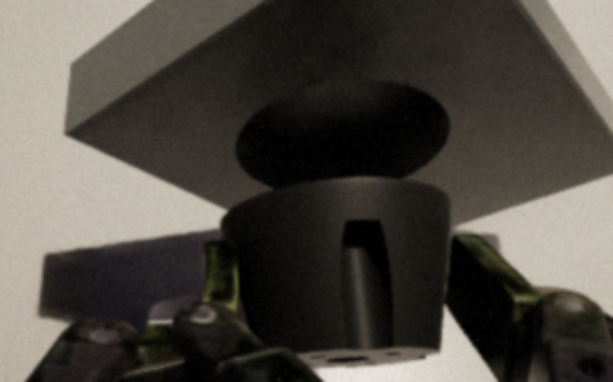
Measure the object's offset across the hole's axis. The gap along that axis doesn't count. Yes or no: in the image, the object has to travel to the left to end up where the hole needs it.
No
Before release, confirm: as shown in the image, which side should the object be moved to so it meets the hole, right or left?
Right
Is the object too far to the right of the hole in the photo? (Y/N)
N
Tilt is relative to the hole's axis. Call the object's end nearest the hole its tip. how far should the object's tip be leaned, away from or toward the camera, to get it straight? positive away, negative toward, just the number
+7°
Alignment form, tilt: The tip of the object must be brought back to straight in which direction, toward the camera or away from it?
The tip must be brought back 7° away from the camera.
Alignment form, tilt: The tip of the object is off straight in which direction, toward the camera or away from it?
The tip is off straight by 7° toward the camera.
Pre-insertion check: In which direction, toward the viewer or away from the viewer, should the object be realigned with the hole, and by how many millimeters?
Away from the viewer, 8.5 mm
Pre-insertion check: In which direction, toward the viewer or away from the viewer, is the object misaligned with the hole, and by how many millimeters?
Toward the viewer, 8.5 mm
